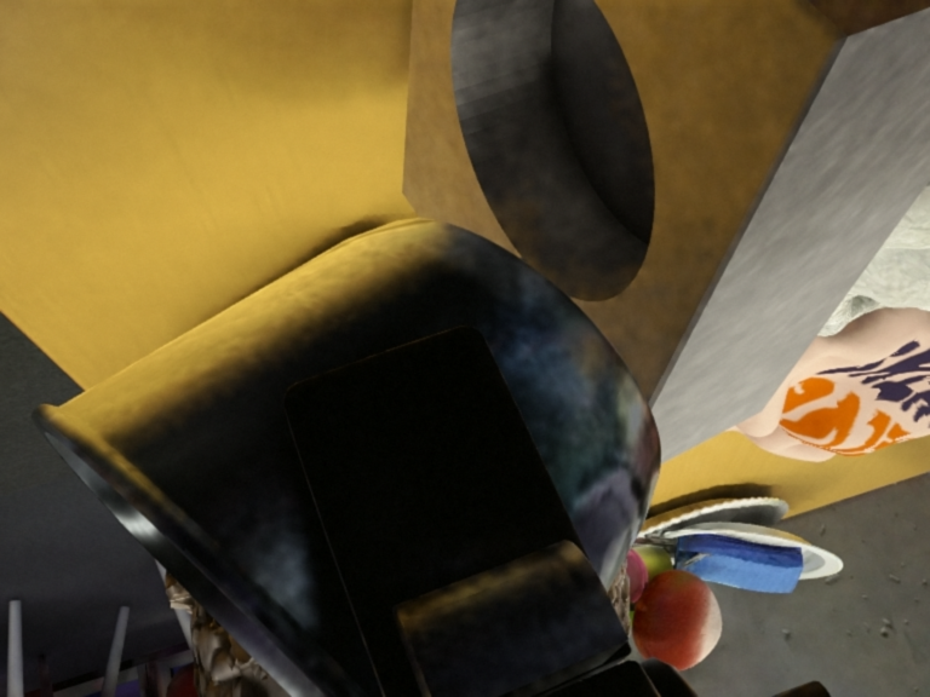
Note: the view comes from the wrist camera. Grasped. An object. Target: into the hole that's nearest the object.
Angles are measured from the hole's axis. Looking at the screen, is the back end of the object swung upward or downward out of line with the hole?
downward
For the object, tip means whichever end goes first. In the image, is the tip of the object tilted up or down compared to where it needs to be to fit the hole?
up
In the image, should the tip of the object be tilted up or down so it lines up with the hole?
down
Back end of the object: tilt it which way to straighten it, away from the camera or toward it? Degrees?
Away from the camera, 6.6°
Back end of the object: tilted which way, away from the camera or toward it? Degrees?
Toward the camera, 6.6°
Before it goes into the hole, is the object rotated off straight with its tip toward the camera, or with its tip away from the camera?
It's rotated with its tip away from the camera.
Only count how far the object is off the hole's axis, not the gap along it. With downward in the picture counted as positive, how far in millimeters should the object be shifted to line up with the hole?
-34.7 mm
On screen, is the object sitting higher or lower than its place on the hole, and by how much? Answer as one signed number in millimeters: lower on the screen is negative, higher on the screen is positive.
-34.7 mm
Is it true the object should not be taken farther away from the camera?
No
